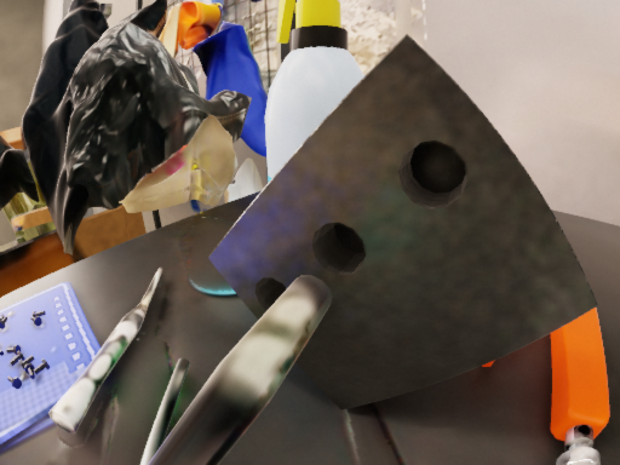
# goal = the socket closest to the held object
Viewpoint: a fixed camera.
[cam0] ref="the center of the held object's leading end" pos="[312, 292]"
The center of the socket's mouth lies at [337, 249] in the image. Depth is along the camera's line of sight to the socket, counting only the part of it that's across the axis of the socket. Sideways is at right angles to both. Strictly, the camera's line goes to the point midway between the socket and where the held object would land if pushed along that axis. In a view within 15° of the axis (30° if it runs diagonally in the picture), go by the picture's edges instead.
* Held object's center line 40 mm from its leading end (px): [212, 417]
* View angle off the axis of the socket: 34°
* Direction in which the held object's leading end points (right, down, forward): [0.44, -0.43, 0.79]
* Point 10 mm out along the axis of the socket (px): [323, 264]
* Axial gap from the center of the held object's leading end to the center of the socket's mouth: 19.5 mm
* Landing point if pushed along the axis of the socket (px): [342, 260]
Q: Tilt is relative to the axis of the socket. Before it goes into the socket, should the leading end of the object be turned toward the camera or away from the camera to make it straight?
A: away
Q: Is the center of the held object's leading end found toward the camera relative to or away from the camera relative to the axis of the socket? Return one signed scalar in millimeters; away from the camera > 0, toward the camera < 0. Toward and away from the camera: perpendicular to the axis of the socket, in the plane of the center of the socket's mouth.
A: 1.6
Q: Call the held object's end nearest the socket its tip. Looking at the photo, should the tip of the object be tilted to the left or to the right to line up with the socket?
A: To the right.
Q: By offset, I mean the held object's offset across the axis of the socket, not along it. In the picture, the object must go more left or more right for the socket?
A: More left
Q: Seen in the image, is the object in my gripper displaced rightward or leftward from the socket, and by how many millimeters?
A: Rightward, 3.1 mm
